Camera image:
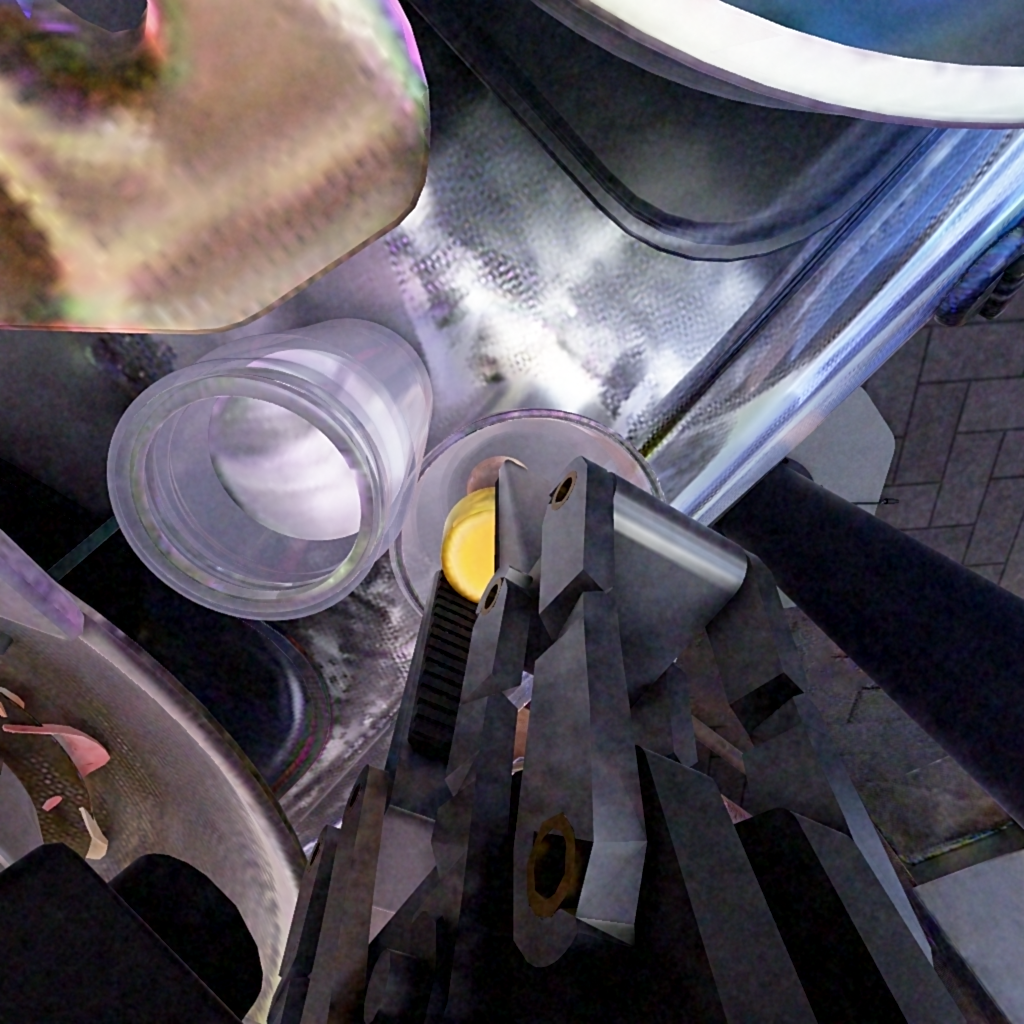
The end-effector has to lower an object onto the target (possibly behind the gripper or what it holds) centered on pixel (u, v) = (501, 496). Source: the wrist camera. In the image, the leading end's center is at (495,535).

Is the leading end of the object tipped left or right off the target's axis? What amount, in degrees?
Left, 1°
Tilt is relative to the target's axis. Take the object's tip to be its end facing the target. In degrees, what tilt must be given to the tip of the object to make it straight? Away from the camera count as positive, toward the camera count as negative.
+3°
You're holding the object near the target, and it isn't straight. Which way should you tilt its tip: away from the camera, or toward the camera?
away
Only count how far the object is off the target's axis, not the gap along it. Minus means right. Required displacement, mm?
-2.9 mm
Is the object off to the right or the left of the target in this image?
The left
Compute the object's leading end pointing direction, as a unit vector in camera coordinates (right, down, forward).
[-0.08, -0.44, 0.90]
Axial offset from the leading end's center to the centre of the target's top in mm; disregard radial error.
31.7 mm
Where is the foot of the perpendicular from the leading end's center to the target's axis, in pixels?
(505,534)
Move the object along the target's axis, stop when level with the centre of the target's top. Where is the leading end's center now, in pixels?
(493,497)
